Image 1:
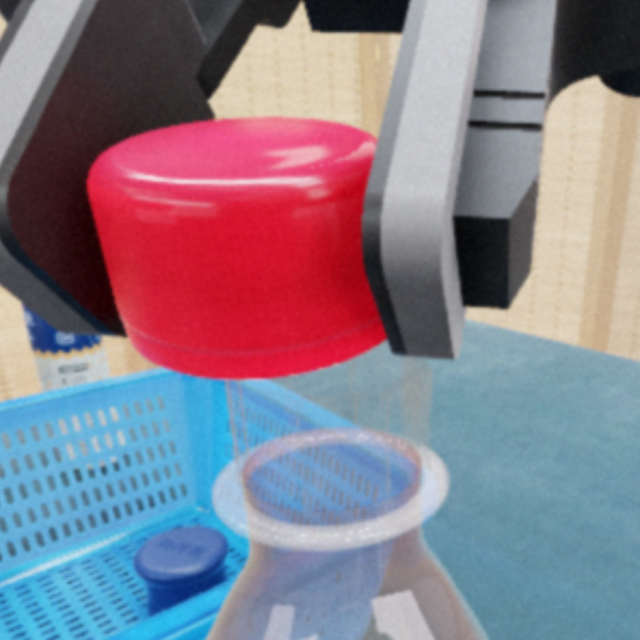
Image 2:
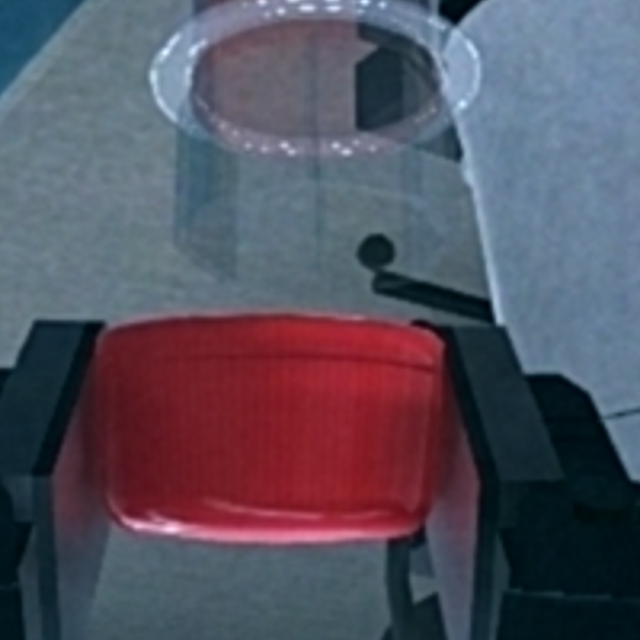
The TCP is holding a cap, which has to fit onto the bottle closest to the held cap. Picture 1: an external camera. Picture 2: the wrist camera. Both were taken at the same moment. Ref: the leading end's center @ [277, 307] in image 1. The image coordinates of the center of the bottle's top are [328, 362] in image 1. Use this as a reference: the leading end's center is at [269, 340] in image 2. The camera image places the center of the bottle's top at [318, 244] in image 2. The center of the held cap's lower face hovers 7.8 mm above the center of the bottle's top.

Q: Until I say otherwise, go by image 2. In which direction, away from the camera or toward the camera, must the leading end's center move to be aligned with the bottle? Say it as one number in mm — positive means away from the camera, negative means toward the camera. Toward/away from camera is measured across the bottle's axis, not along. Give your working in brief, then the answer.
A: Image 2: leading end at [269, 340], bottle at [318, 244]
Image 1: leading end at [277, 307], bottle at [328, 362]
Let g be the gap along the axis, d the offset away from image 2's camera, and s the offset to the right in image 2
s ≈ -4.4 mm
In image 2 it looks 8.8 mm out along the axis: 0.91 g + 0.42 d + 0.01 s = 8.8
In image 1 it looks 6.6 mm out along the axis: 0.94 g - 0.31 d - 0.1 s = 6.6
Solving: g = 7.9 mm, d = 4.0 mm
=> -4.0
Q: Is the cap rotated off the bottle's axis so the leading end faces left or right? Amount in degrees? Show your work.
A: Leading end at [269, 340]
10 mm back along its center line: [268, 448]
If it were straight, that would be at [269, 443]
The difference has a component of 1.2 px left
At about 11.12 px/mm, that's 1.2 / 11.12 = 0.1 mm
Its rear end leans asin(0.1 / 10) = 1° that way, so its leading end points right
=> Right, 1°
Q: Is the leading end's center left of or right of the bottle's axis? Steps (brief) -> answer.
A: Leading end at [269, 340], bottle at [318, 244]
Gap along the axis ≈ 7.8 mm
Pushed straight on, it lands at [270, 262]
Its miss has a component of 47.9 px left
Scale that way ≈ 10.81 px/mm
Offset = 47.9 / 10.81 = 4.4 mm
=> Left
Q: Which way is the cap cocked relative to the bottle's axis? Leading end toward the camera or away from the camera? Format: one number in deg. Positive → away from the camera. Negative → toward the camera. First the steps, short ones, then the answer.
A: If it were straight, the cap would be seen about 69° from end-on
It's seen about 82° from end-on
Its rear end leans 82 - 69 = 13° away from the camera, so its leading end points toward the camera
=> -13
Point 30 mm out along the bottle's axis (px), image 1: [312, 96]
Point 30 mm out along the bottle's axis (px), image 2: [321, 565]
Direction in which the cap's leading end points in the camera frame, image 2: [0.00, -0.96, 0.28]
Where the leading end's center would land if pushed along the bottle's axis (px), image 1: [282, 370]
